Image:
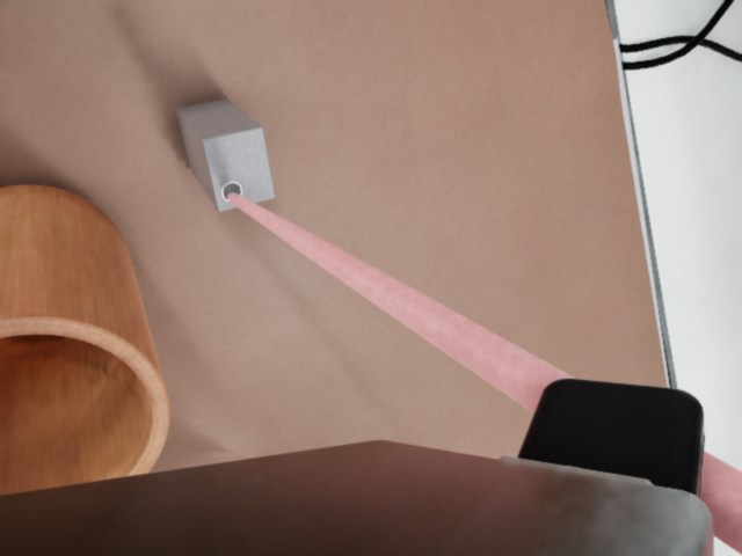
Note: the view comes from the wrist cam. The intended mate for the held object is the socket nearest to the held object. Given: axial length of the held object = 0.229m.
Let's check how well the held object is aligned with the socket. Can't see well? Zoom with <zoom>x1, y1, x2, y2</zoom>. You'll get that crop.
<zoom>190, 140, 310, 260</zoom>
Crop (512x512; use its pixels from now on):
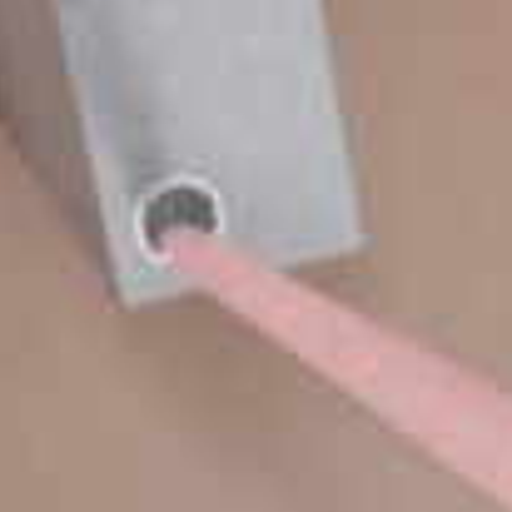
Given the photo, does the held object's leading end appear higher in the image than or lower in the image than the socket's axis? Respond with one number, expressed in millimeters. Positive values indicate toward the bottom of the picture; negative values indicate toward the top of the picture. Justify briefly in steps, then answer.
Leading end at (175, 241), socket at (179, 221)
Gap along the axis ≈ 0.9 mm
Pushed straight in, it lands at (172, 238)
Its miss has a component of 15.2 px toward the bottom of the picture
Scale that way ≈ 10.16 px/mm
Offset = 15.2 / 10.16 = 1.5 mm
Answer: +1.5
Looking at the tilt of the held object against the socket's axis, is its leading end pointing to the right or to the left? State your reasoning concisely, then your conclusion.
Leading end at (175, 241)
50 mm back along its center line: (366, 359)
If it were straight, that would be at (325, 438)
The difference has a component of 49.0 px to the right
At about 12.45 px/mm, that's 49.0 / 12.45 = 3.9 mm
Its rear end leans asin(3.9 / 50) = 4° that way, so its leading end points to the left
Answer: Left
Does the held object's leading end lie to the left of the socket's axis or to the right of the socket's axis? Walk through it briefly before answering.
Leading end at (175, 241), socket at (179, 221)
Gap along the axis ≈ 0.9 mm
Pushed straight in, it lands at (172, 238)
Its miss has a component of 8.6 px to the left
Scale that way ≈ 10.65 px/mm
Offset = 8.6 / 10.65 = 0.8 mm
Answer: Left
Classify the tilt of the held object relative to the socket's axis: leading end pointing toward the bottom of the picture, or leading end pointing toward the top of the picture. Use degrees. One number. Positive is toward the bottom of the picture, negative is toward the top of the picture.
+7
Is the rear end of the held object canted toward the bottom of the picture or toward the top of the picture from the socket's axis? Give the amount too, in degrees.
7° up
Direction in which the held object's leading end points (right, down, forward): [-0.48, -0.29, 0.83]
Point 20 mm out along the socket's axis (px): (233, 291)
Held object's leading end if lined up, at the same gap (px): (182, 224)
